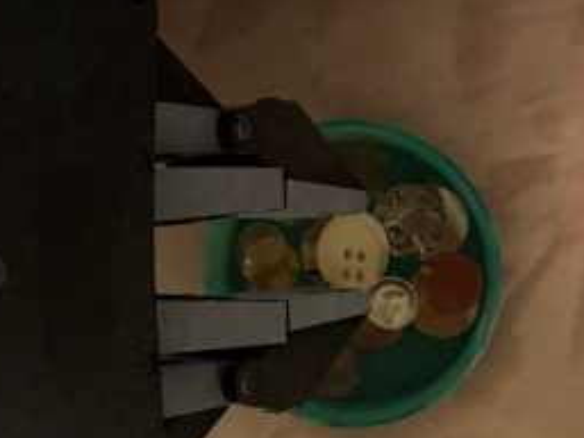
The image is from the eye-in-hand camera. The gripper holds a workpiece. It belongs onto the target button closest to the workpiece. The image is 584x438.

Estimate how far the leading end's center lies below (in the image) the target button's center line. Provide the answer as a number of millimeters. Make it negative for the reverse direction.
-0.4
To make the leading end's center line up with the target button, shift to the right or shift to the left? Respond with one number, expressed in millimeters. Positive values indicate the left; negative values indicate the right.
+9.1
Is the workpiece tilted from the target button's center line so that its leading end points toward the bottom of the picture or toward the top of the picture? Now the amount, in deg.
Can't tell exactly from this view: somewhere between 17° up and 22° down. A closer look or another angle would help.
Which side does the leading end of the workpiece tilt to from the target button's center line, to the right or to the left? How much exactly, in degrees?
Unclear from this view: probably between 23° left and 17° right. I'd look again from closer, or from another side.
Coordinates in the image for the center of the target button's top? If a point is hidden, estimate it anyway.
[337, 252]
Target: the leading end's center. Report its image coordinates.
[355, 252]
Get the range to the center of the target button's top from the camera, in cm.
19.6 cm
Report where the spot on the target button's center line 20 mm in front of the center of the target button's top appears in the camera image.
[325, 254]
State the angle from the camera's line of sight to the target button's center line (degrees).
10°
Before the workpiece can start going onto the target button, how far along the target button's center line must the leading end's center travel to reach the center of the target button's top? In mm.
Hard to tell from nearly end-on: about 11 to 31 mm. A side view would settle it.
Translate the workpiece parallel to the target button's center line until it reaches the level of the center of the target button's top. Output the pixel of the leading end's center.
[368, 250]
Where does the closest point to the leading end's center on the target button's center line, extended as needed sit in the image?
[320, 255]
